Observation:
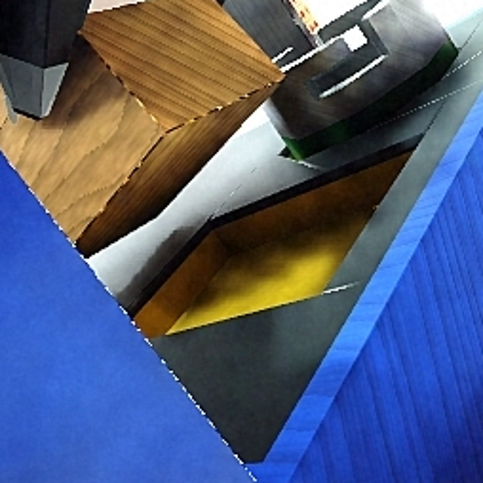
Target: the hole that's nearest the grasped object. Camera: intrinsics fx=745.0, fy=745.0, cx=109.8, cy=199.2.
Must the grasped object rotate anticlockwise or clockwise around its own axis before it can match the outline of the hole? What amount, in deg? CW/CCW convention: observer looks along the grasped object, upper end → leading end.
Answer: 6° clockwise
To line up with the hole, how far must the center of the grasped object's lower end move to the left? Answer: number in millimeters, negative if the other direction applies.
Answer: -7.1
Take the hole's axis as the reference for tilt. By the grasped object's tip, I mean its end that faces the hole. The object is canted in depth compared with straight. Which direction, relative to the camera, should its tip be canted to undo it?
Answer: Away from the camera
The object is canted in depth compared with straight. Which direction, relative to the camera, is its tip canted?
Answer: Toward the camera
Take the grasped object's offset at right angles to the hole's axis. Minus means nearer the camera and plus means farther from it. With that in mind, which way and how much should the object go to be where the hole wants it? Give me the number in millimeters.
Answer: -22.1 mm
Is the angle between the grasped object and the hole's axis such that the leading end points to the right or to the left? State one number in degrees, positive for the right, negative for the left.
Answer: 6
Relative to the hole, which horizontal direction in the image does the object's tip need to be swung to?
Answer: Left
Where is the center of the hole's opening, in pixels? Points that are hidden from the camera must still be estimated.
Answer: (248, 247)
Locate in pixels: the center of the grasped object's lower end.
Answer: (161, 184)
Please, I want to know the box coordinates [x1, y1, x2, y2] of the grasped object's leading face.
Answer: [36, 76, 287, 289]
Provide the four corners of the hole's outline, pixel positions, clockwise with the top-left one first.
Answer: (206, 221), (425, 132), (320, 293), (84, 354)
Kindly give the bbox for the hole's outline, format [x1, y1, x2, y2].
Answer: [84, 132, 425, 354]
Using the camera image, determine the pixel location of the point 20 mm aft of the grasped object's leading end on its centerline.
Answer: (103, 116)
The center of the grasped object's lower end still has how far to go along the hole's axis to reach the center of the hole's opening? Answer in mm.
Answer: 16.1 mm
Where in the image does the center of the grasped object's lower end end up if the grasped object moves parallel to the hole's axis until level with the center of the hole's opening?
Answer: (202, 244)
